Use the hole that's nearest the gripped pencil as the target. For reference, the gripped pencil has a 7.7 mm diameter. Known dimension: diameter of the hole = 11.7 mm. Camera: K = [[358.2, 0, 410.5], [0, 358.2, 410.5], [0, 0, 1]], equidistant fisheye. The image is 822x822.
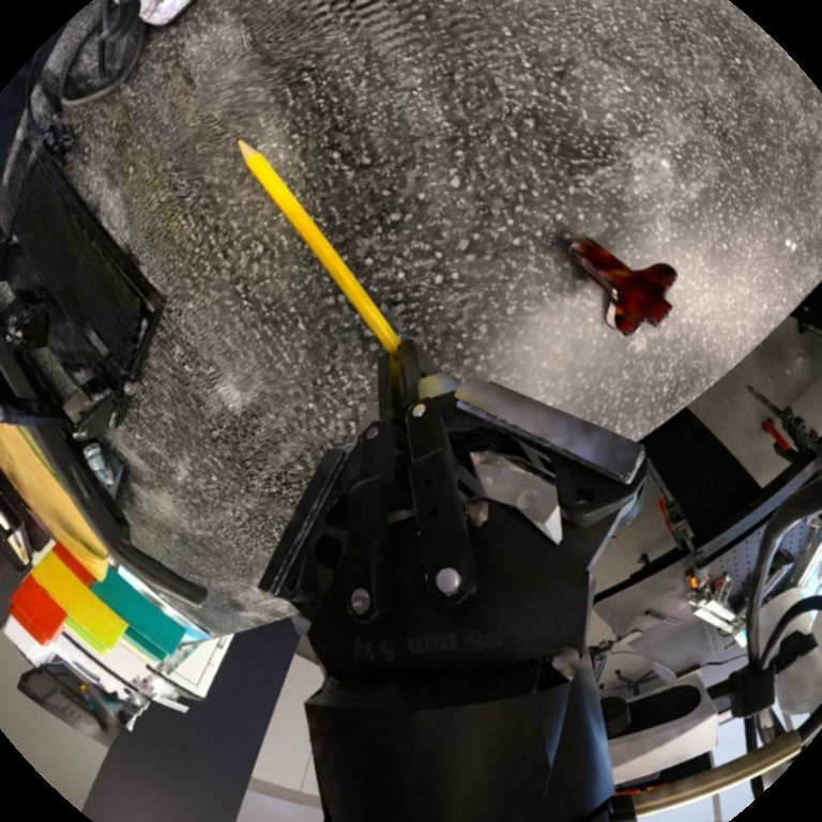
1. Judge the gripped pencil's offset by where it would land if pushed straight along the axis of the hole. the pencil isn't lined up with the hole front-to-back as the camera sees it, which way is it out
back, away from the camera
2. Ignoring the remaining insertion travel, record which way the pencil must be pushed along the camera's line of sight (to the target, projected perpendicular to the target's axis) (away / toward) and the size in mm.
Toward, 2.8 mm
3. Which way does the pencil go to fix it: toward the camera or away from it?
Toward the camera, 2.8 mm.
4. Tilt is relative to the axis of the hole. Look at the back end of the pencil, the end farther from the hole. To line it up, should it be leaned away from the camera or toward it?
Away
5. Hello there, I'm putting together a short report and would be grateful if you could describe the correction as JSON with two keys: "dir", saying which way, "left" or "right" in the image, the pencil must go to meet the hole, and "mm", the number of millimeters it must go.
{"dir": "left", "mm": 4.5}
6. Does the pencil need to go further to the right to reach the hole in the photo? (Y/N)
N
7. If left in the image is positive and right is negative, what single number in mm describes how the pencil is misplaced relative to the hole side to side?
-4.5 mm
